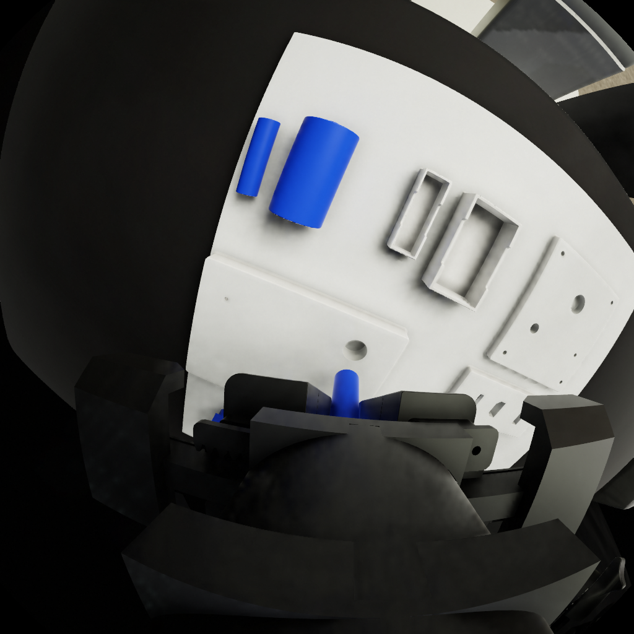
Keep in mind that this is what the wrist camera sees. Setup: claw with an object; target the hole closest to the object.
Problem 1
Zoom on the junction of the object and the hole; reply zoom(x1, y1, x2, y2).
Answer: zoom(280, 310, 400, 430)
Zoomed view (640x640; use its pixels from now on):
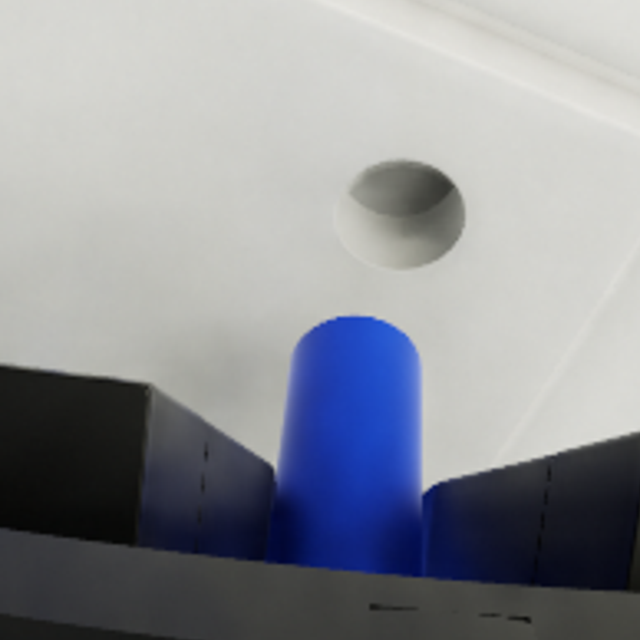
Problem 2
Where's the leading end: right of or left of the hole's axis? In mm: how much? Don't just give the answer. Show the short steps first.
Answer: Leading end at (355, 368), hole at (400, 216)
Gap along the axis ≈ 21.8 mm
Pushed straight in, it lands at (358, 268)
Its miss has a component of 41.0 px left
Scale that way ≈ 7.57 px/mm
Offset = 41.0 / 7.57 = 5.4 mm
Answer: Left, 5.4 mm
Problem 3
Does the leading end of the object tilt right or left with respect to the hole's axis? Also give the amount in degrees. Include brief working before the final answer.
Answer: Leading end at (355, 368)
30 mm back along its center line: (345, 529)
If it were straight, that would be at (349, 538)
The difference has a component of 3.7 px left
At about 9.51 px/mm, that's 3.7 / 9.51 = 0.4 mm
Its back end leans asin(0.4 / 30) = 1° that way, so its leading end points right
Answer: Right, 1°
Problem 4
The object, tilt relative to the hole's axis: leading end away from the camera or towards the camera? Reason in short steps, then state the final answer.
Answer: If it were straight, the object would be seen about 37° from end-on
It's seen about 35° from end-on
Its back end leans 37 - 35 = 2° towards the camera, so its leading end points away from the camera
Answer: Away
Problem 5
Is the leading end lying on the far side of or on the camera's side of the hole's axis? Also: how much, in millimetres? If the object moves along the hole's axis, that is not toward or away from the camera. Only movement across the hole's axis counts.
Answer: Far side, 8.2 mm
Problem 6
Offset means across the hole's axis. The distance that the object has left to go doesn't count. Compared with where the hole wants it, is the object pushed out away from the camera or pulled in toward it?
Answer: Pushed out
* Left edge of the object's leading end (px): (289, 366)
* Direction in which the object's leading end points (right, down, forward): [0.12, -0.38, 0.92]
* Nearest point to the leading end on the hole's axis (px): (401, 313)
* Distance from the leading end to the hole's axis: 9.8 mm
